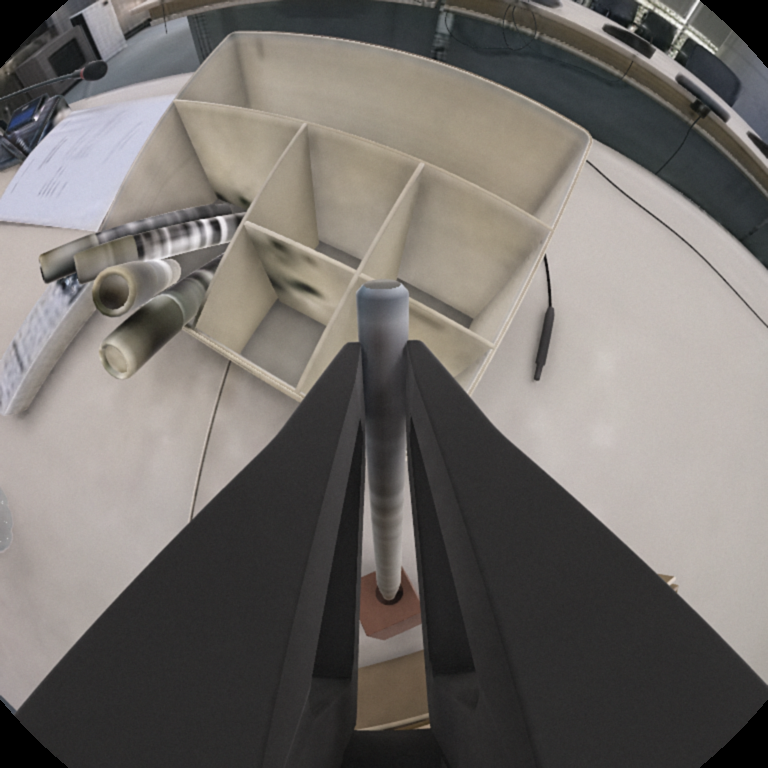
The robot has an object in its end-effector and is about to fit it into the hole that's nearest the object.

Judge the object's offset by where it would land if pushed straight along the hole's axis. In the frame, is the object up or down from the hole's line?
It's down from the line in the frame.
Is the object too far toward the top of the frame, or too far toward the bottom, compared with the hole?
Too far toward the bottom
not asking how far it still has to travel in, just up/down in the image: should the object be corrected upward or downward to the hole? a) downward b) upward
b
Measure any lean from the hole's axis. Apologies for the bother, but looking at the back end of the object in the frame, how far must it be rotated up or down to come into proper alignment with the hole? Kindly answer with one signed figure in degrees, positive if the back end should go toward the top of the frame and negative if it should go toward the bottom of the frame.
-11.4°
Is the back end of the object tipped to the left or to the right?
right
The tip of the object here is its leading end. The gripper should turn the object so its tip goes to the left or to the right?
So the tip goes to the right.
